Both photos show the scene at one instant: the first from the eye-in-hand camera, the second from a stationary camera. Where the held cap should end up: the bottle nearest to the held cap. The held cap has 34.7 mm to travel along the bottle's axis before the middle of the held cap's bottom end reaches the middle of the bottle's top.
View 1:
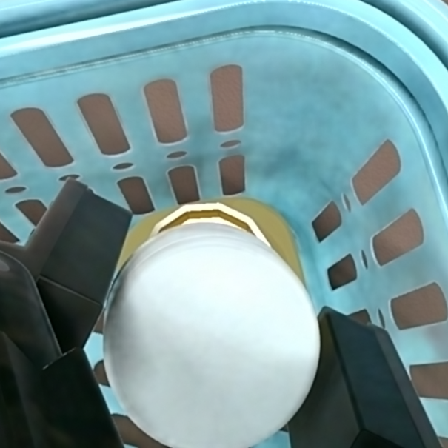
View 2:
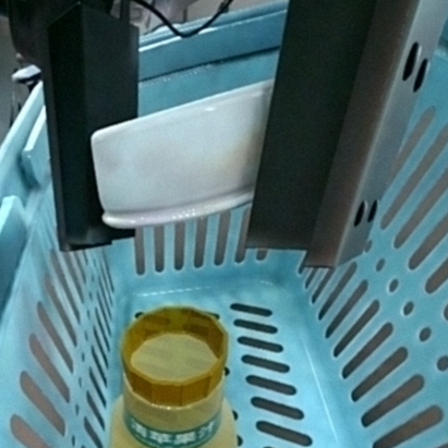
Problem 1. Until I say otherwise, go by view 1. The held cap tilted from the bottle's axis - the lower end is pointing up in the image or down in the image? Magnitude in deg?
16° up
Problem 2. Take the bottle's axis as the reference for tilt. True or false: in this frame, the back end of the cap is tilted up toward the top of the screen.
False
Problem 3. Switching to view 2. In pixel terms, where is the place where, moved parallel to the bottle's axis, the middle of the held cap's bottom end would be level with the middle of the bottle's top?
(177, 310)
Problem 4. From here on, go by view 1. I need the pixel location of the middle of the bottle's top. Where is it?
(206, 270)
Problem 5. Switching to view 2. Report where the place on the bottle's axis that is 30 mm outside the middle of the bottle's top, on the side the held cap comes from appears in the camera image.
(175, 255)
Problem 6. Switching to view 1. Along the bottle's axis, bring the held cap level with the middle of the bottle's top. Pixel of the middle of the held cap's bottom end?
(209, 329)
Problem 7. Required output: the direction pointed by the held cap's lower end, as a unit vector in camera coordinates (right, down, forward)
[-0.04, 0.04, 1.00]
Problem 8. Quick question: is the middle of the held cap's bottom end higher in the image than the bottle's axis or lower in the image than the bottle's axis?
Lower
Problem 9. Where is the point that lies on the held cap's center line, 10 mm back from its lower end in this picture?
(208, 335)
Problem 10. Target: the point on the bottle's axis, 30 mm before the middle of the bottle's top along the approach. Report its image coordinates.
(202, 253)
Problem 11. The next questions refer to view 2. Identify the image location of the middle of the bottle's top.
(172, 342)
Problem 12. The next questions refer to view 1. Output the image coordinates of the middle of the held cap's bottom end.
(204, 322)
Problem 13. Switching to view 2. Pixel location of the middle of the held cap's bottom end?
(182, 201)
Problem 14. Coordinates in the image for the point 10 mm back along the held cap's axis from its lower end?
(181, 149)
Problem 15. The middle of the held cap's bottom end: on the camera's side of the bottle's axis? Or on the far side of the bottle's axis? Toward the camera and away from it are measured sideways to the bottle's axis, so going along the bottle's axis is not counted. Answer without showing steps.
Far side
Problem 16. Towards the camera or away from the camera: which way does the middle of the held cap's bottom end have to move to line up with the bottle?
Towards
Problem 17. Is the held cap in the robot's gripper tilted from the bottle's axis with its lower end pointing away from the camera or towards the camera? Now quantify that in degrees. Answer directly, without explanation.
17° towards
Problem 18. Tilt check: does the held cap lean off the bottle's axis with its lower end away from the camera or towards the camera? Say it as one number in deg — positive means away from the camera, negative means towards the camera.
-17
